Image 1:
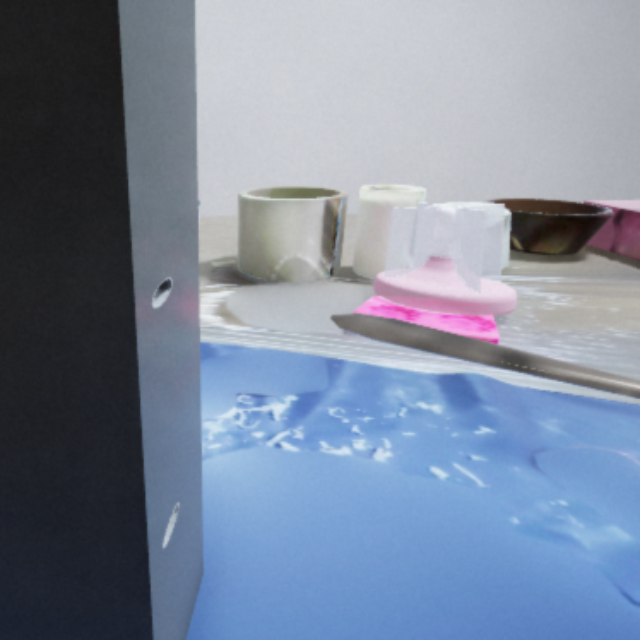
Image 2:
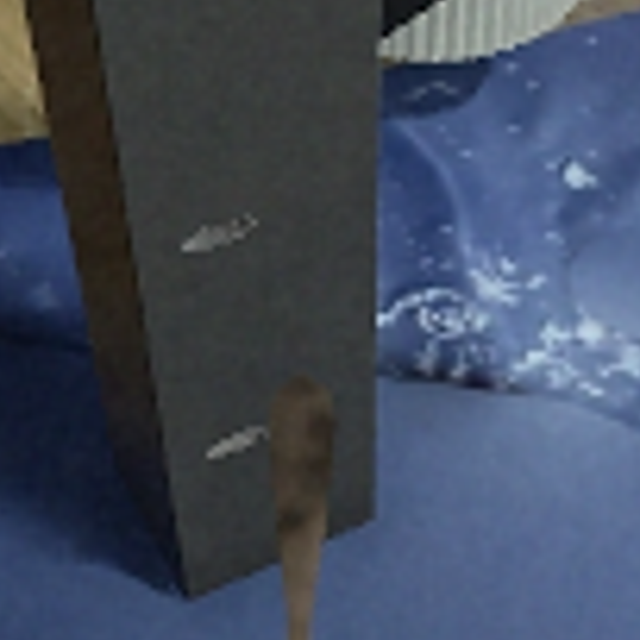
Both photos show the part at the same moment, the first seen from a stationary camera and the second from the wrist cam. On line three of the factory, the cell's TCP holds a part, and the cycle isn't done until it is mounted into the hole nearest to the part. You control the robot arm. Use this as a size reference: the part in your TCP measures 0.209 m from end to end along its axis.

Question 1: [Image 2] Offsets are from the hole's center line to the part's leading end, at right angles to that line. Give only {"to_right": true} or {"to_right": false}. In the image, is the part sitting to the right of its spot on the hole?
{"to_right": false}
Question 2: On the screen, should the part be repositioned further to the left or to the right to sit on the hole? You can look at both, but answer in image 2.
It should be repositioned further to the right.
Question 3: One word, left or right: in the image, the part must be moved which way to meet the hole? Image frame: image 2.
right
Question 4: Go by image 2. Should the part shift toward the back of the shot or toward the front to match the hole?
Toward the front
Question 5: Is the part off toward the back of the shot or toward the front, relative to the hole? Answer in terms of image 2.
Toward the back
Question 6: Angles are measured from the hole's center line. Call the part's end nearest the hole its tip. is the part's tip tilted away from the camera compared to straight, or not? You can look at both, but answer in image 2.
yes
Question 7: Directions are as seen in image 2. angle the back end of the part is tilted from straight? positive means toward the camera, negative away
+10°
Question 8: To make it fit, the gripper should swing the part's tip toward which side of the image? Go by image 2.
Left
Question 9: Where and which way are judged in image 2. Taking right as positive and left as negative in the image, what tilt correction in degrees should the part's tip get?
-25°
